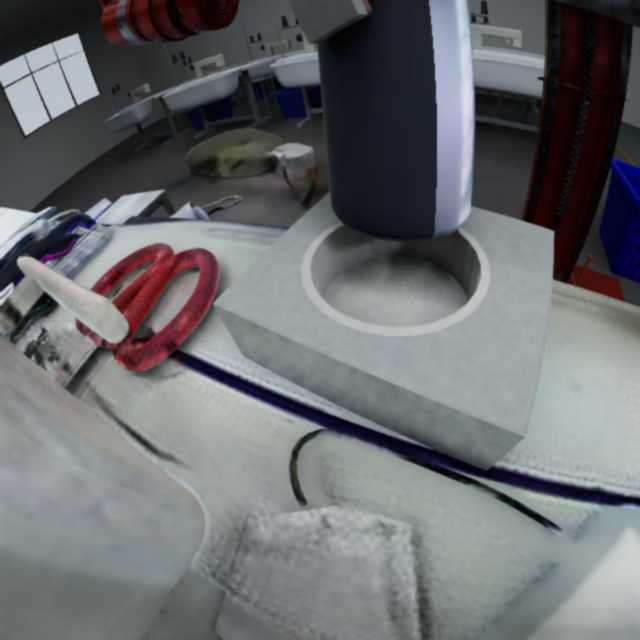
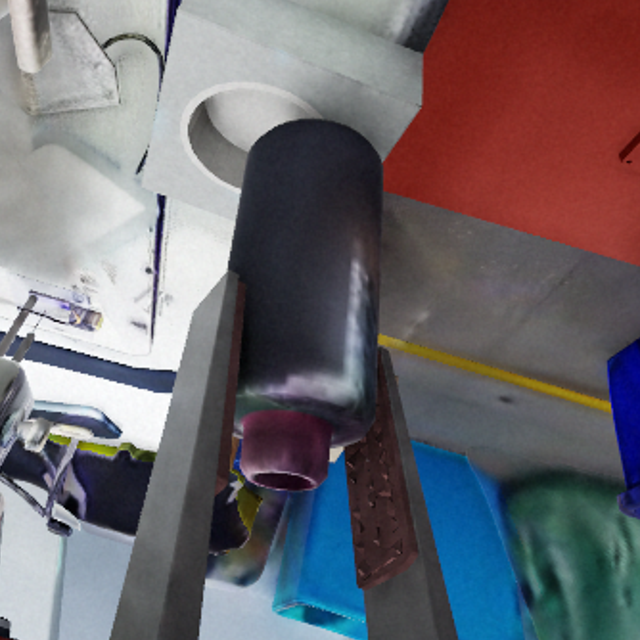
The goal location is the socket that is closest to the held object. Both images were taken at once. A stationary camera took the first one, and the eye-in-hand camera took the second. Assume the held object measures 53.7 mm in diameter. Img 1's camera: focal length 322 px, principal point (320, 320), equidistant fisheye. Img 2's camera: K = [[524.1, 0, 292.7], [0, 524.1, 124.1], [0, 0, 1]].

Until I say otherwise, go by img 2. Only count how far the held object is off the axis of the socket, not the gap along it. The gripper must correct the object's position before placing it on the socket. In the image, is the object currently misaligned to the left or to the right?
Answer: To the right
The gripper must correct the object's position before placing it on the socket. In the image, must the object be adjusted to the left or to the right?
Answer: To the left
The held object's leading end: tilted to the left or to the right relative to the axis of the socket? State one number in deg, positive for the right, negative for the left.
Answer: -5
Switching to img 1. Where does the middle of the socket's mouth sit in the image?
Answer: (395, 258)
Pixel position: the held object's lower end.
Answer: (400, 208)
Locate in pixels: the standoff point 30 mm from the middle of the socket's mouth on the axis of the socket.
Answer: (393, 179)
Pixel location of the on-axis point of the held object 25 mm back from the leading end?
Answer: (400, 147)
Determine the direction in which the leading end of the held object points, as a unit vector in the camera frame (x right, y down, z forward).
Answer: [0.13, 0.70, 0.70]
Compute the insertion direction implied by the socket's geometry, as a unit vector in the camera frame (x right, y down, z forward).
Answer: [0.16, 0.64, 0.75]
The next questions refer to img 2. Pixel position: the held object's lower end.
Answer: (314, 165)
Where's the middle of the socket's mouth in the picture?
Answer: (257, 146)
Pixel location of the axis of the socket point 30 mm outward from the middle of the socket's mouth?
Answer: (238, 202)
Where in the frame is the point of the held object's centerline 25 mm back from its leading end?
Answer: (310, 215)
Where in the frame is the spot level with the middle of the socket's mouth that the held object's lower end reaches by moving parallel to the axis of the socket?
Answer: (316, 155)
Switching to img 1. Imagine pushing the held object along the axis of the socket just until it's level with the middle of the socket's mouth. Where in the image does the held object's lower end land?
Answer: (401, 220)
